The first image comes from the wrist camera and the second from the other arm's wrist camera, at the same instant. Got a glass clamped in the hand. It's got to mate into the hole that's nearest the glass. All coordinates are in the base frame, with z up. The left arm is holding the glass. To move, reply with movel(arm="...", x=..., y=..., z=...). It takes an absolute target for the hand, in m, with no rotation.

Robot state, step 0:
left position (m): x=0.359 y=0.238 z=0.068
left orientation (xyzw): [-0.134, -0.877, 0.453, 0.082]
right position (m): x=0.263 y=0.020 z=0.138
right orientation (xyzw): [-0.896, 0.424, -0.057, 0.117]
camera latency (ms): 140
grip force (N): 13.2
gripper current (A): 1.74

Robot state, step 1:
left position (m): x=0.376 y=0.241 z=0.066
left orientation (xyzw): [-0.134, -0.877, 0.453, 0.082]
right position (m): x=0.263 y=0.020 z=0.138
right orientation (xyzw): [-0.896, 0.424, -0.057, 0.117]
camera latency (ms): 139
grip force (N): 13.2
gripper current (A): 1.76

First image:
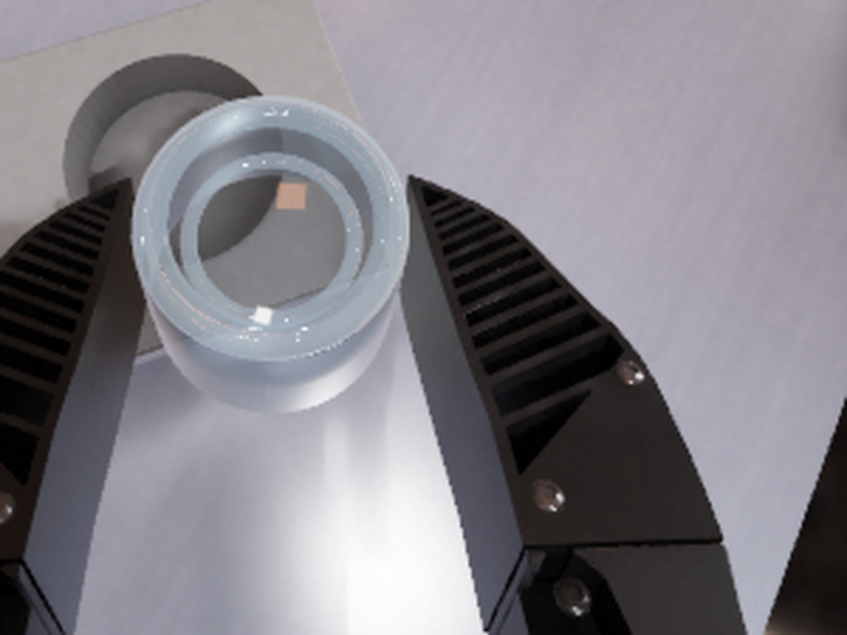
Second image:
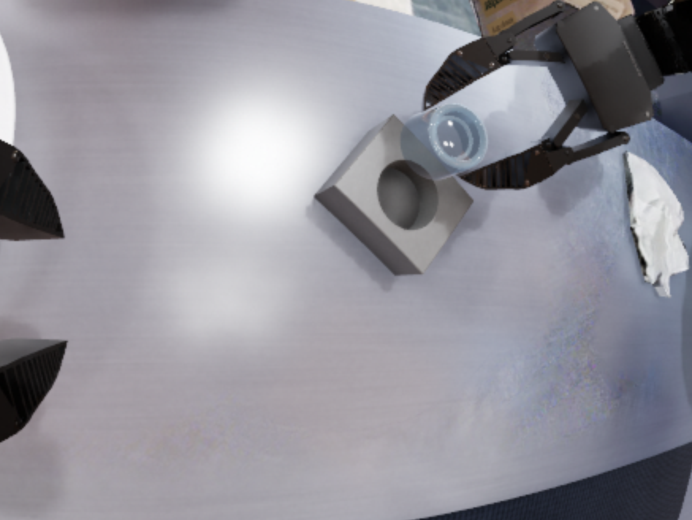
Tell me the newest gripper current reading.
1.76 A
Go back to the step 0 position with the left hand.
movel(arm="left", x=0.359, y=0.238, z=0.068)
